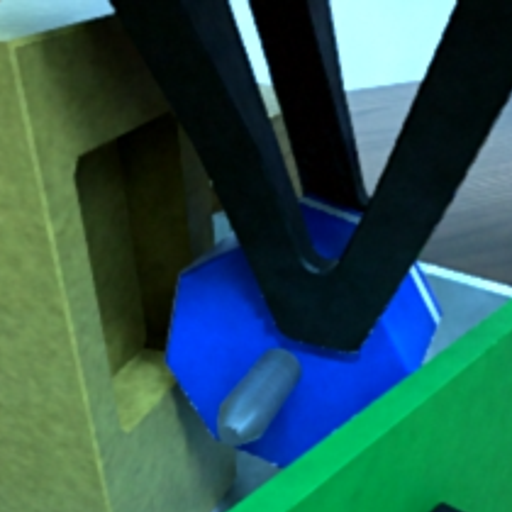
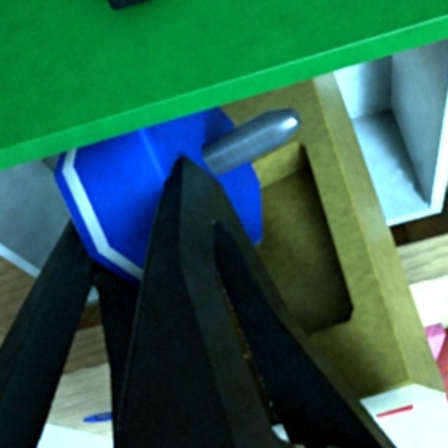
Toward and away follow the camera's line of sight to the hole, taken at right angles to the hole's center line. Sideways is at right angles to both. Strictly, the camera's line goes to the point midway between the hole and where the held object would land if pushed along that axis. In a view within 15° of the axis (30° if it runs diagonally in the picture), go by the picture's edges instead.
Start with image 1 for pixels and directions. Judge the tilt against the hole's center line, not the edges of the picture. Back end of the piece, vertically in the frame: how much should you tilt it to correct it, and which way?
13°, up
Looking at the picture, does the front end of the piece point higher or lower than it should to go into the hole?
higher
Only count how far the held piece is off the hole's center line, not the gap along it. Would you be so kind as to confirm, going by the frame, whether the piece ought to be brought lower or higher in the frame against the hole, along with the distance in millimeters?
Higher, 2.1 mm
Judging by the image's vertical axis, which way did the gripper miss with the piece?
Down
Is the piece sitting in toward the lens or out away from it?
out
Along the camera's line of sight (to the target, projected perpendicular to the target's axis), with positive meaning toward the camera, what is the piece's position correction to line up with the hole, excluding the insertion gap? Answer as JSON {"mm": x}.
{"mm": 13.8}
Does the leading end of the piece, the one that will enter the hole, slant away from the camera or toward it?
toward
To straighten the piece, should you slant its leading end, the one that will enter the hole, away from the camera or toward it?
away
